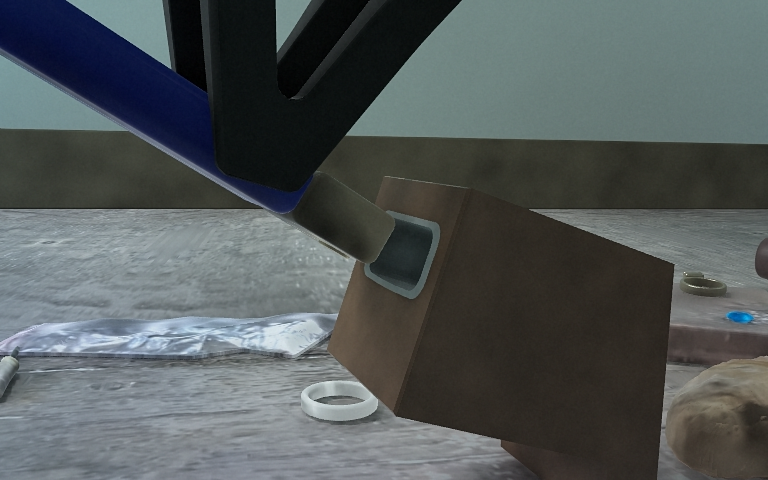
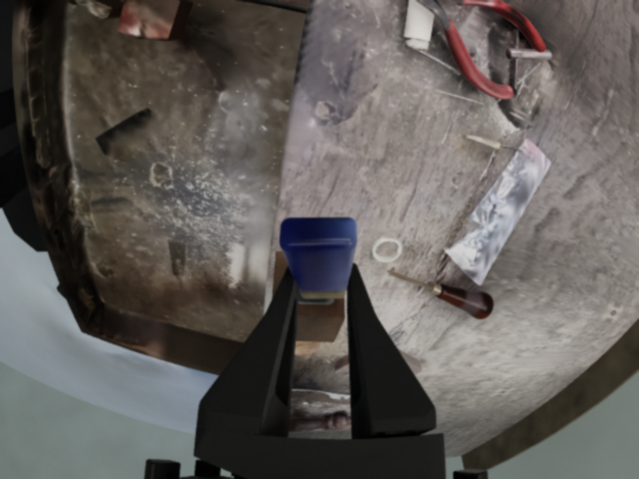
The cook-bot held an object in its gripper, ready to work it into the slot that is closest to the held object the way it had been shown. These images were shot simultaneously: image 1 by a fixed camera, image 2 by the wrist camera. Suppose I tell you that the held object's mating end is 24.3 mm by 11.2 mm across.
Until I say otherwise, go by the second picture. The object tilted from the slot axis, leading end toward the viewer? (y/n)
no

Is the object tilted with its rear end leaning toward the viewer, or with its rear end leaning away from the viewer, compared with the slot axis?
toward

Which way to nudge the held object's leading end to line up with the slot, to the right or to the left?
left

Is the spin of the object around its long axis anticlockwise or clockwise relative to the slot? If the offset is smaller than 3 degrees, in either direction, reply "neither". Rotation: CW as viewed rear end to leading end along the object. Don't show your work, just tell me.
neither

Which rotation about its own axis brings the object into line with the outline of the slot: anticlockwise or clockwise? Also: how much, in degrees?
1 degree clockwise

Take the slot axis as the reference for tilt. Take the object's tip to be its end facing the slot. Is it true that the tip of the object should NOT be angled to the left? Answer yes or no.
no

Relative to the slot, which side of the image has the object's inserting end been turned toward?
Right

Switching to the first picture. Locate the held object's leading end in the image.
(362, 236)

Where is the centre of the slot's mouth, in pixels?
(398, 252)

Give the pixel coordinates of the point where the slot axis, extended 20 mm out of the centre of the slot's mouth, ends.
(302, 221)

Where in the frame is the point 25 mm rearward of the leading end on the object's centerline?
(259, 173)

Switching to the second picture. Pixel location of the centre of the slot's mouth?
(307, 291)

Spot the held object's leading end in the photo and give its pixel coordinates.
(323, 289)

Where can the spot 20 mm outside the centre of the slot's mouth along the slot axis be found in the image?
(309, 274)

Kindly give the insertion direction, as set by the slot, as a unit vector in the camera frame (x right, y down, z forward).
[-0.09, 0.57, 0.82]

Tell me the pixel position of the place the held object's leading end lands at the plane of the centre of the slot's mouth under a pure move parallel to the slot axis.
(322, 293)

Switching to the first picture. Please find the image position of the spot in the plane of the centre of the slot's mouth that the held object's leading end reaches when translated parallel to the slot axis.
(383, 243)

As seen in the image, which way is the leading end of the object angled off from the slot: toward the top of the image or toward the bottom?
bottom

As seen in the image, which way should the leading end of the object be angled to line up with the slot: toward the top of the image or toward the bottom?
top
